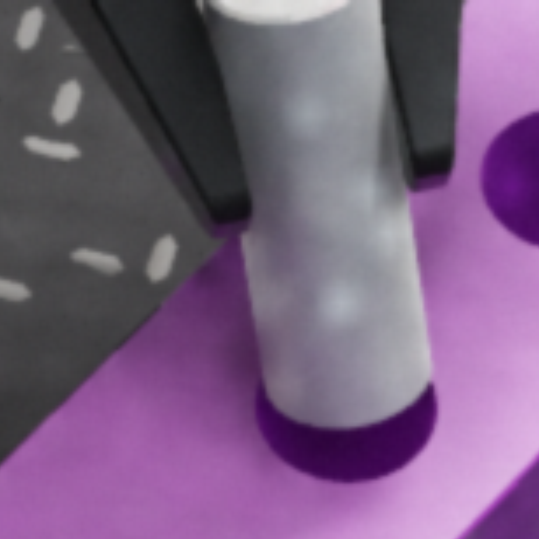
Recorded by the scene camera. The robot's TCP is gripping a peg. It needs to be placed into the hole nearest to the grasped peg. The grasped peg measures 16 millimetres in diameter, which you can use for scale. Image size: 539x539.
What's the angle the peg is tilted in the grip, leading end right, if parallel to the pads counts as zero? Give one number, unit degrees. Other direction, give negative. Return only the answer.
-0.4

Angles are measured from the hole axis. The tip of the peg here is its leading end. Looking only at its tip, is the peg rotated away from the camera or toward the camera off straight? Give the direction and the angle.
Toward the camera, 16.3°

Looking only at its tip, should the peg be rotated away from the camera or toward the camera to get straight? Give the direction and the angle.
Away from the camera, 16.3°

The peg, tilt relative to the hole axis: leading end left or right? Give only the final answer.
Right
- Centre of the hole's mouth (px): x=346, y=406
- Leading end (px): x=348, y=378
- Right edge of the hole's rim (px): x=437, y=411
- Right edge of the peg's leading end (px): x=432, y=372
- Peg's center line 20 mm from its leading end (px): x=323, y=214
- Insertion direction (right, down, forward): [-0.09, 0.54, 0.84]
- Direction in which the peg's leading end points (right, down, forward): [0.08, 0.76, 0.65]
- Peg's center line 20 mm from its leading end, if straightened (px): x=356, y=259
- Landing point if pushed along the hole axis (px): x=347, y=404
